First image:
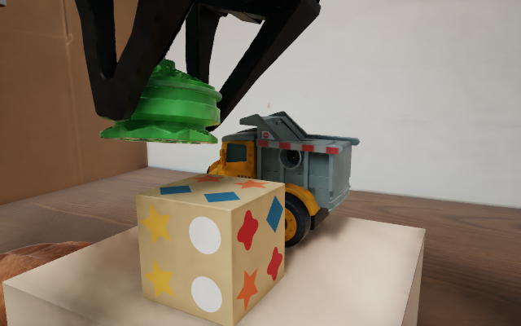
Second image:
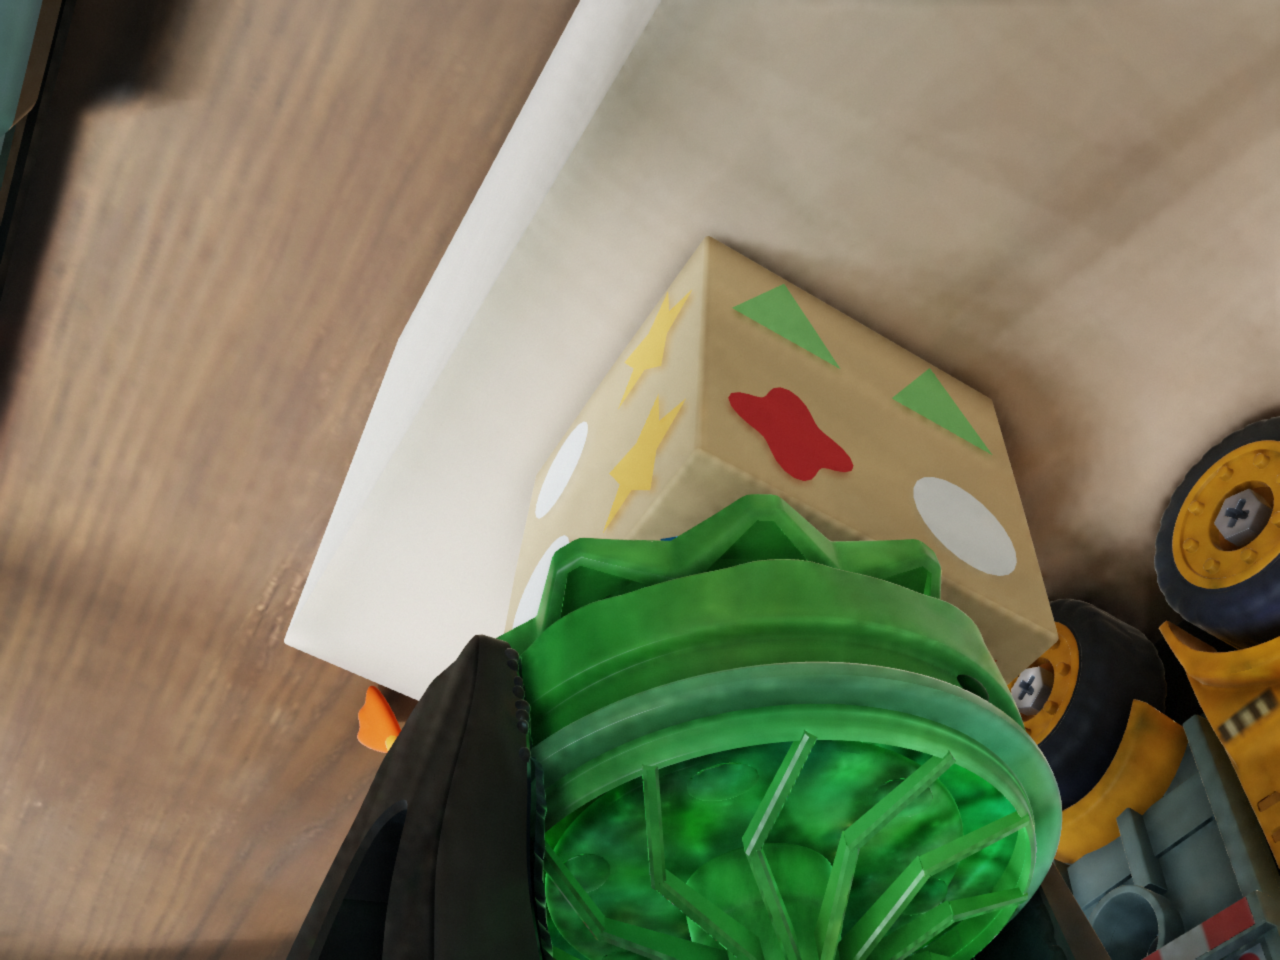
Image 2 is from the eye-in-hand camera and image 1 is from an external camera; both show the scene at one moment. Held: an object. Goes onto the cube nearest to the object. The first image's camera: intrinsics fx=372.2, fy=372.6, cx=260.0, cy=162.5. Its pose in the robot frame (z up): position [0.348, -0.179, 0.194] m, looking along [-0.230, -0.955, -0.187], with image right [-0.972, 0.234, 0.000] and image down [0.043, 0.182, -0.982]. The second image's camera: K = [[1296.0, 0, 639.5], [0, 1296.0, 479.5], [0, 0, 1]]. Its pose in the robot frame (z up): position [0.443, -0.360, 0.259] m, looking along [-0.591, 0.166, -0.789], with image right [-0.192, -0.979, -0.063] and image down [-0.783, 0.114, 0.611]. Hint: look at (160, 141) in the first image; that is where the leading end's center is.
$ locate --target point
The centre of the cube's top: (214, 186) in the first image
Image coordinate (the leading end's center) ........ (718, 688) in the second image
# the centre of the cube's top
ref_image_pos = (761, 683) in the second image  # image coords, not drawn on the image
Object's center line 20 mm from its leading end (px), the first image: (162, 95)
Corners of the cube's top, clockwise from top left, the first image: (134, 192), (203, 171), (285, 181), (230, 209)
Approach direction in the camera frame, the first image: [0.00, 0.98, 0.19]
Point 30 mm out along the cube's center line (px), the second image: (764, 903)
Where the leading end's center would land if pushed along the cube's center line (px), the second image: (721, 539)
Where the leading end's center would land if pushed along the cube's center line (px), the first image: (163, 190)
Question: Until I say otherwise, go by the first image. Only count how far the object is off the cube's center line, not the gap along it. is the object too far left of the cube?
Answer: yes
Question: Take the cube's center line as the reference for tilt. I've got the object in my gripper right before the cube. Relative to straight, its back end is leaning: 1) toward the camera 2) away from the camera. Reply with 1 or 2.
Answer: 2
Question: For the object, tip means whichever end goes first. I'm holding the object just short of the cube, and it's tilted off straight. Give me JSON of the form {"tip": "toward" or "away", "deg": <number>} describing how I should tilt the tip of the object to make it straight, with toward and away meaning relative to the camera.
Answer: {"tip": "away", "deg": 9}
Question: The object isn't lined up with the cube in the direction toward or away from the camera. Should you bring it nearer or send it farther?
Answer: Farther
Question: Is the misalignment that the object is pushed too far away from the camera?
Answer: No
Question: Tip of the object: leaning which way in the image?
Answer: Left
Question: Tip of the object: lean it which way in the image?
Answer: Right
